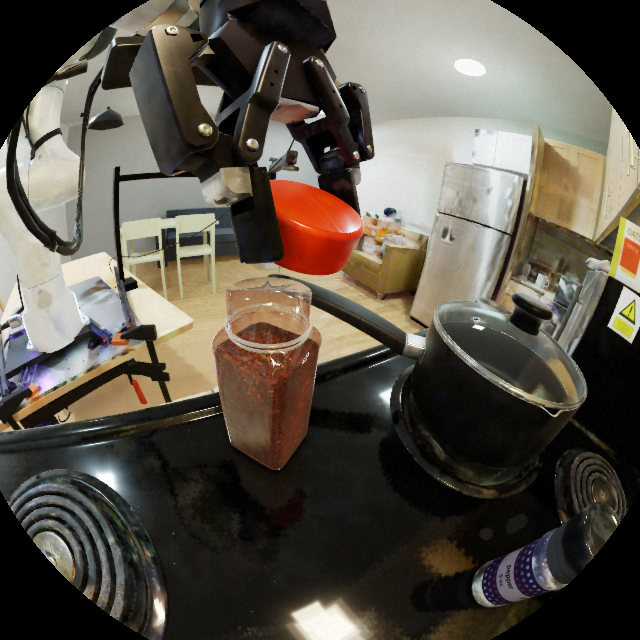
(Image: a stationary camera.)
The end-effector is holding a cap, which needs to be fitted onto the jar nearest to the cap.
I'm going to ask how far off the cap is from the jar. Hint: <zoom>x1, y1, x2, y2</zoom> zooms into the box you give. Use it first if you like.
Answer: <zoom>180, 170, 390, 380</zoom>
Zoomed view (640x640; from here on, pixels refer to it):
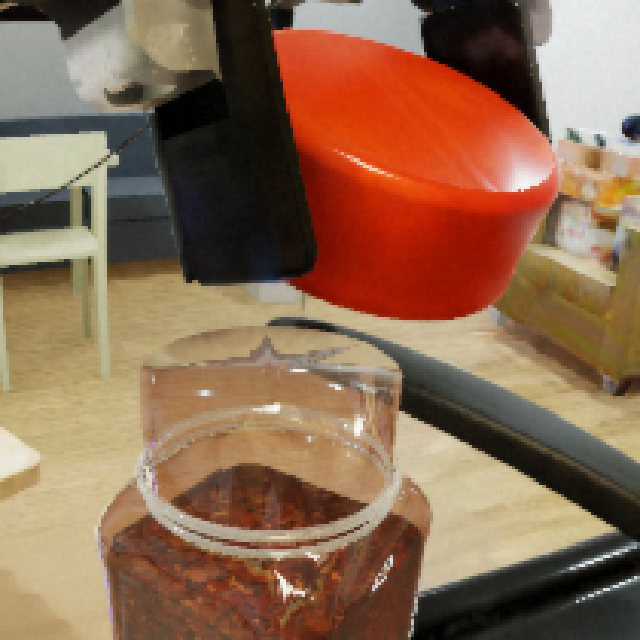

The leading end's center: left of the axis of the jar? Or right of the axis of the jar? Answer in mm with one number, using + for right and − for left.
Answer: 13

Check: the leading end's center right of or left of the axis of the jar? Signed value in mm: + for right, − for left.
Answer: 13

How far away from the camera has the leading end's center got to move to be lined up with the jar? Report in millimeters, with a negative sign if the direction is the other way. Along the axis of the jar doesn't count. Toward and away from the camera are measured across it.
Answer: 7

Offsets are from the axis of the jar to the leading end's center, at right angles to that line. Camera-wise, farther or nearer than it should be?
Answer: Nearer

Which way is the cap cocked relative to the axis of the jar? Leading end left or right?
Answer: Left

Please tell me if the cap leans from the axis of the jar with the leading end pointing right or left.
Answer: Left

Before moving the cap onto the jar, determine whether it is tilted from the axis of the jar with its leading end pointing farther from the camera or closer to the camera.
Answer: Farther

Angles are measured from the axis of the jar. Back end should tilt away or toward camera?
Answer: away
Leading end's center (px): (358, 210)
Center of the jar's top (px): (272, 367)
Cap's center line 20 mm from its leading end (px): (401, 108)
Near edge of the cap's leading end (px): (342, 310)
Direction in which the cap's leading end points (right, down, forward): [-0.38, 0.62, 0.69]

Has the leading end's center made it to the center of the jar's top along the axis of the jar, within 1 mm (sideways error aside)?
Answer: No
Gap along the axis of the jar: 32 mm
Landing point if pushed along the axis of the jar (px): (342, 386)
